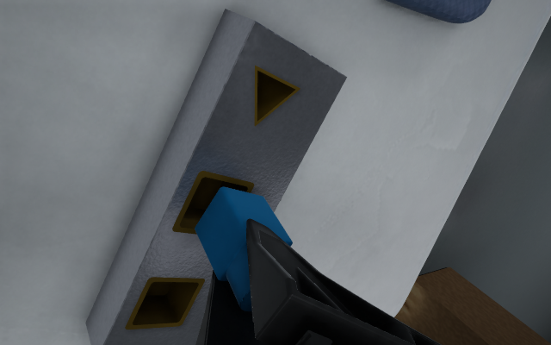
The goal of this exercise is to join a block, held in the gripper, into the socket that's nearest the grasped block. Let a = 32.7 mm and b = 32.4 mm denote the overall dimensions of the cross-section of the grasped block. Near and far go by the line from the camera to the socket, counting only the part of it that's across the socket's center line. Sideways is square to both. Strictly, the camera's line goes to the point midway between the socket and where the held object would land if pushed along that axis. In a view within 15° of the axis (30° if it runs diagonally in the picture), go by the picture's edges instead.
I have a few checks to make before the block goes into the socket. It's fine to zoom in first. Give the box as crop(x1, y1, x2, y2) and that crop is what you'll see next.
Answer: crop(130, 110, 280, 260)
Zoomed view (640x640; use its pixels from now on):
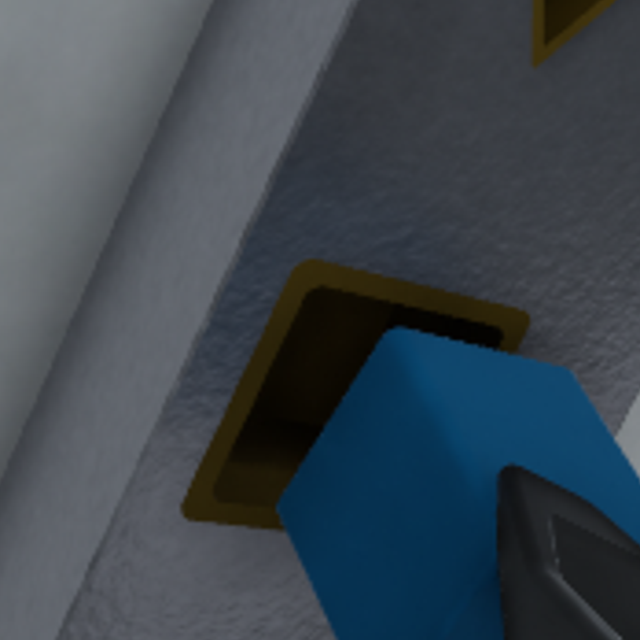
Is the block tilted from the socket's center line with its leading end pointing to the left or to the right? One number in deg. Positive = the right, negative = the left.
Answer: +8
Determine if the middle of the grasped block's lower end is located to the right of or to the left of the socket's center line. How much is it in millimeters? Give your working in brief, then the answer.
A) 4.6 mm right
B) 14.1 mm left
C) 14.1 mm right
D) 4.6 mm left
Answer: Leading end at (427, 439), socket at (362, 412)
Gap along the axis ≈ 10.6 mm
Pushed straight in, it lands at (393, 397)
Its miss has a component of 33.3 px to the right
Scale that way ≈ 7.23 px/mm
Offset = 33.3 / 7.23 = 4.6 mm
Answer: A
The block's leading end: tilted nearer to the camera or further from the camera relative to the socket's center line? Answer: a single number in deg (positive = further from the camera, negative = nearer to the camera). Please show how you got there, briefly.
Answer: If it were straight, the block would be seen about 44° from end-on
It's seen about 48° from end-on
Its rear end leans 48 - 44 = 4° further from the camera, so its leading end points nearer to the camera
Answer: -4
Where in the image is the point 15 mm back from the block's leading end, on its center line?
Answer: (468, 514)
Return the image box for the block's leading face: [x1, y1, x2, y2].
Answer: [269, 322, 577, 540]
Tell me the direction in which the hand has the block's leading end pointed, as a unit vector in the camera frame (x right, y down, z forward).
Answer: [-0.44, -0.58, 0.68]
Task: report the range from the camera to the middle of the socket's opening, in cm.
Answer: 23.9 cm
